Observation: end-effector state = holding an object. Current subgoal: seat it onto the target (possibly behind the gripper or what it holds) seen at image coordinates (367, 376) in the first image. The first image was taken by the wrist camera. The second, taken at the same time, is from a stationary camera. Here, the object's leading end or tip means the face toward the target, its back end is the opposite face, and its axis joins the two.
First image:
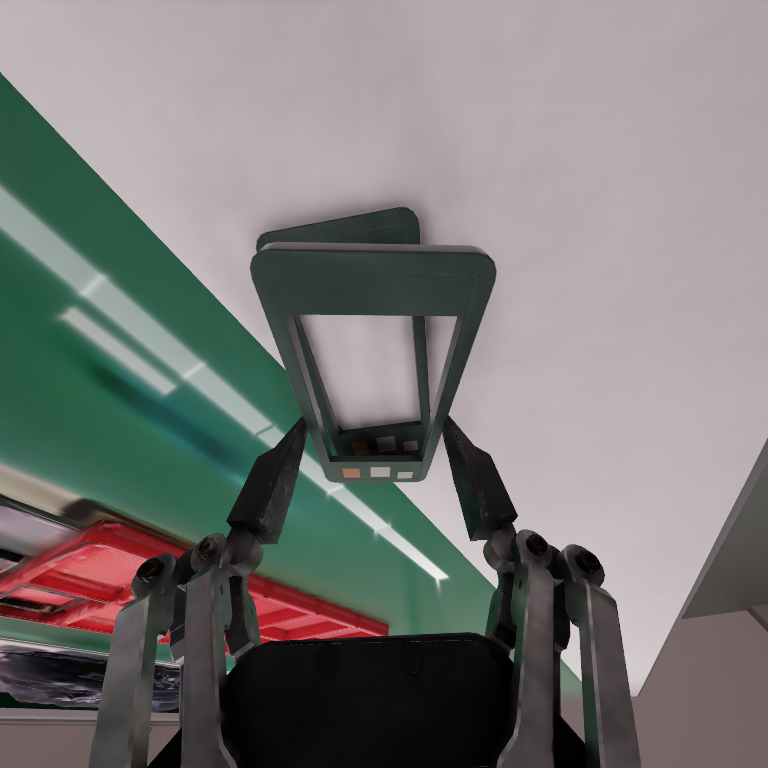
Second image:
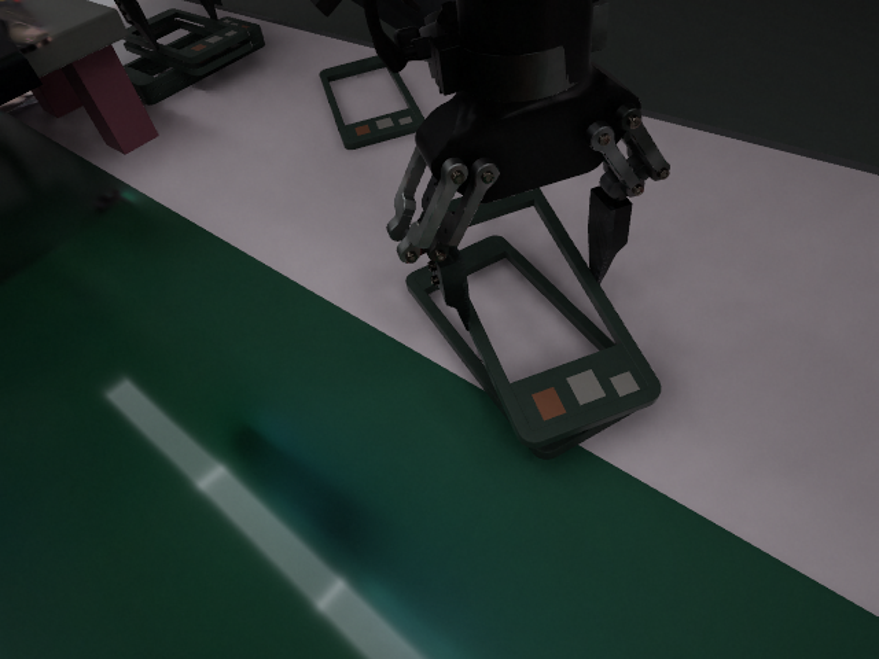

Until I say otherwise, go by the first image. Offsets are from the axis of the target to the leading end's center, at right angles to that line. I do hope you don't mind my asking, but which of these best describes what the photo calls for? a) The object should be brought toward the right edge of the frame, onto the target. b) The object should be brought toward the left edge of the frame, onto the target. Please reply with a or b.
b
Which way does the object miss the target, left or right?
right
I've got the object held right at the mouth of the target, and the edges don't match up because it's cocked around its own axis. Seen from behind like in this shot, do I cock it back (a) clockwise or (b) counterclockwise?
b
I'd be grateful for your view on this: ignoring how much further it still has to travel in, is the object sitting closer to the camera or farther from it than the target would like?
farther
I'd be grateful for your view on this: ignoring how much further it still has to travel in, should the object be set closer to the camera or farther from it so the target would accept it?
closer
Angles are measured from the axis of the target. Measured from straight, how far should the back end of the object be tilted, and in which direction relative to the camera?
12°, toward the camera
